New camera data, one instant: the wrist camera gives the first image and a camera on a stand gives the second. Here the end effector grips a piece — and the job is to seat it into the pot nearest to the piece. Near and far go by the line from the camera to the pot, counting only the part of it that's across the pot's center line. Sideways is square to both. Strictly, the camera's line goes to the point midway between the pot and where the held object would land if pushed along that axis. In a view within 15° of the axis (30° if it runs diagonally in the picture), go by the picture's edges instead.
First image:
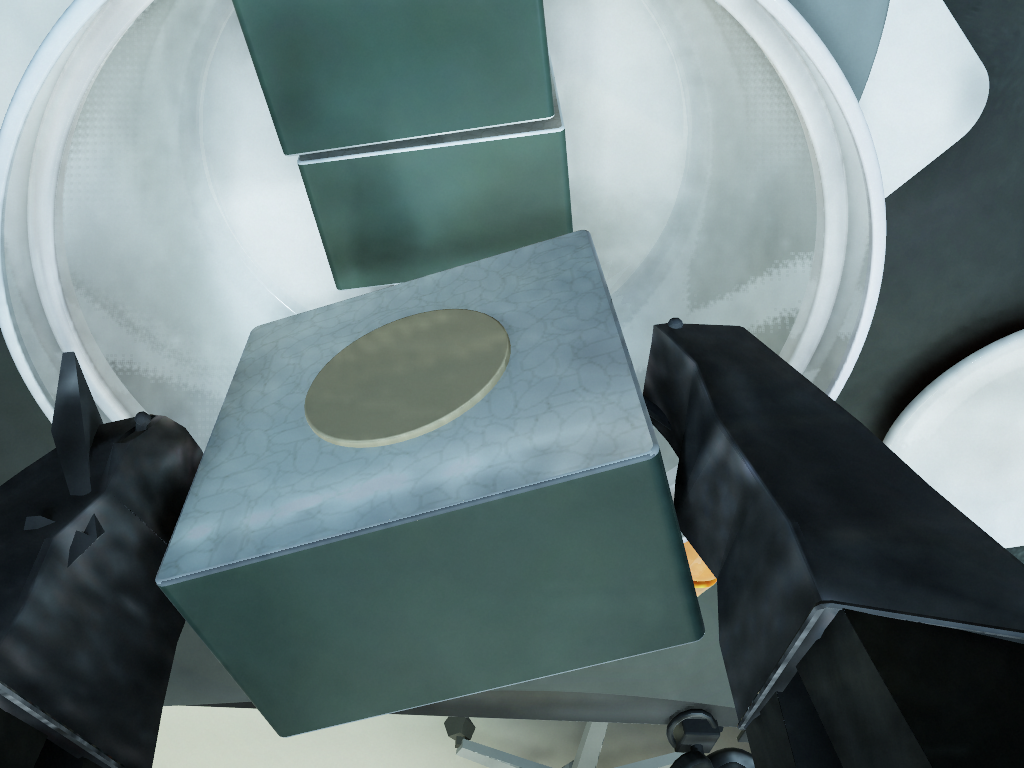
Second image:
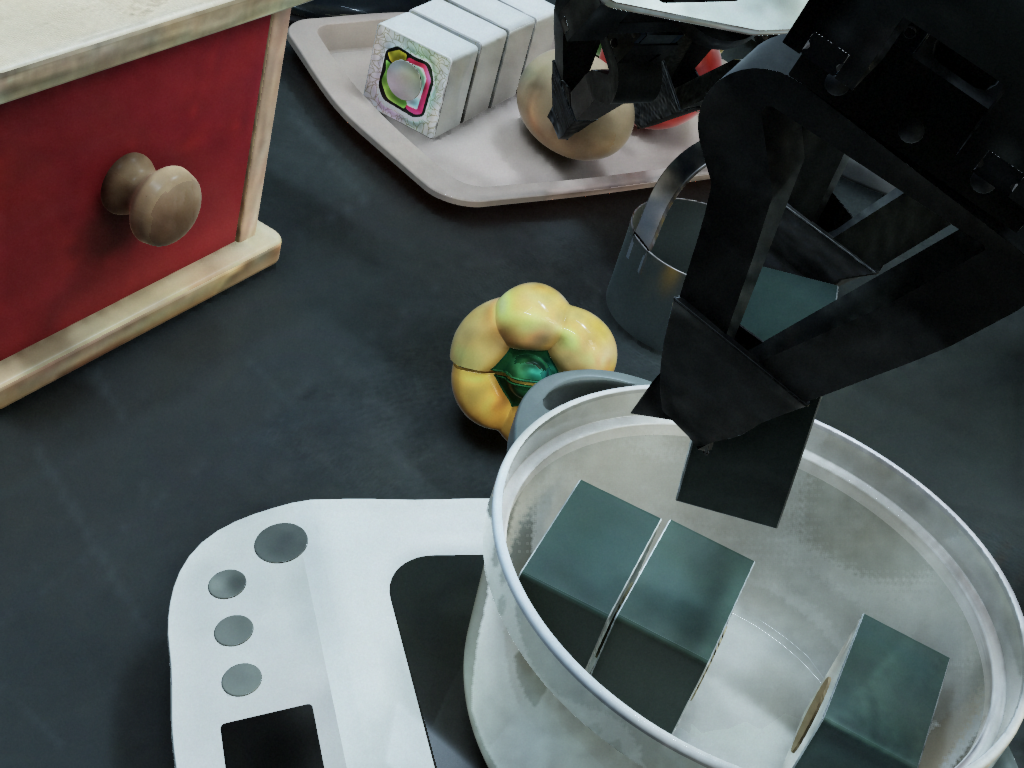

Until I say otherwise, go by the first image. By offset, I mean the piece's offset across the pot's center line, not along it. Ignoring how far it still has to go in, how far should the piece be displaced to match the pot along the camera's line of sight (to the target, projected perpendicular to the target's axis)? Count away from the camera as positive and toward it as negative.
+13.8 mm
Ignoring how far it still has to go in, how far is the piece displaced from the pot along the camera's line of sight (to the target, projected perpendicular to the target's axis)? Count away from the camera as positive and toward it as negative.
-13.8 mm
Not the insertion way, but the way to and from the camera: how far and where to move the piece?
13.8 mm farther from the camera
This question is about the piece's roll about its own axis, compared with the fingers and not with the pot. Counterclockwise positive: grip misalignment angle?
+13°
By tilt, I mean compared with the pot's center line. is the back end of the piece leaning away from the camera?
no
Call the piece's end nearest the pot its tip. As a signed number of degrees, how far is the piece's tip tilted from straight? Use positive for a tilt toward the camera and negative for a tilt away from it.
-6°
